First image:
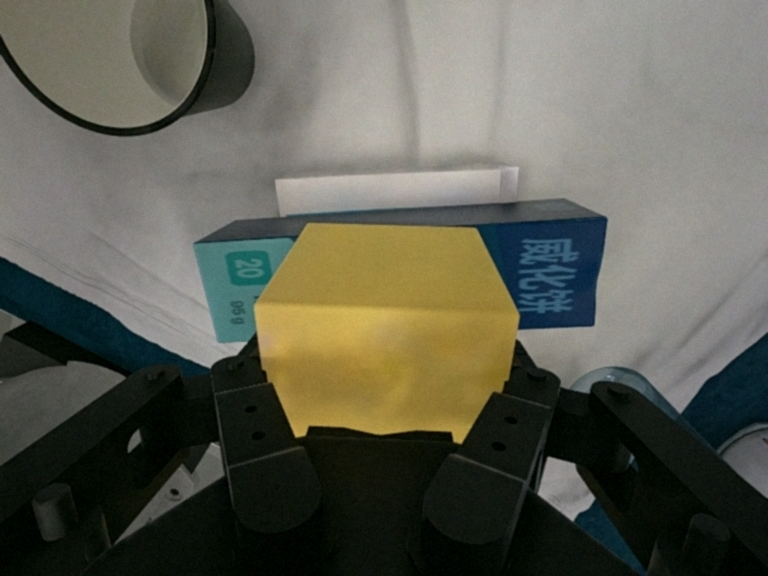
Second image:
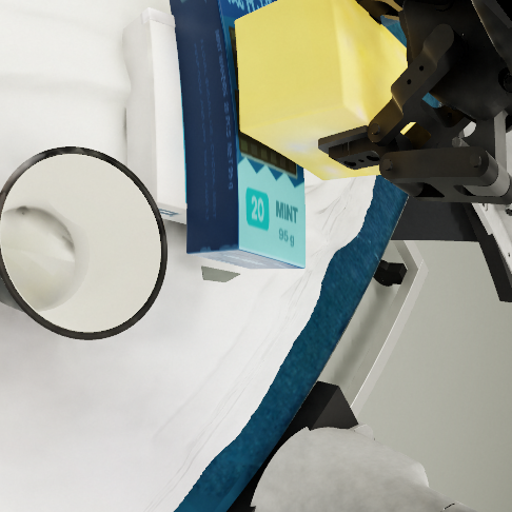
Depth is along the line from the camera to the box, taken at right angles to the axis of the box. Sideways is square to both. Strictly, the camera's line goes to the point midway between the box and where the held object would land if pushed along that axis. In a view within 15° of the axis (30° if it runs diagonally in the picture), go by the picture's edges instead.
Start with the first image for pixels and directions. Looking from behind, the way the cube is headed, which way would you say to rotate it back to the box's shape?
Counterclockwise.
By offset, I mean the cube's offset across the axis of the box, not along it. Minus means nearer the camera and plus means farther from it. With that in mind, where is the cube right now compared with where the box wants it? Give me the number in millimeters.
+2.6 mm
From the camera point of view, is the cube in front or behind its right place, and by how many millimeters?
Behind, 2.6 mm
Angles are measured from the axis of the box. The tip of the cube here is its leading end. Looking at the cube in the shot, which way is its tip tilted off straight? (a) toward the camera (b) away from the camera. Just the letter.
a
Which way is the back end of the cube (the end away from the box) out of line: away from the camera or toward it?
Away from the camera
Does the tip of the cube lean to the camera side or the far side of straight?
It leans to the camera side, by 5°.
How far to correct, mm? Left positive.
-2.8 mm
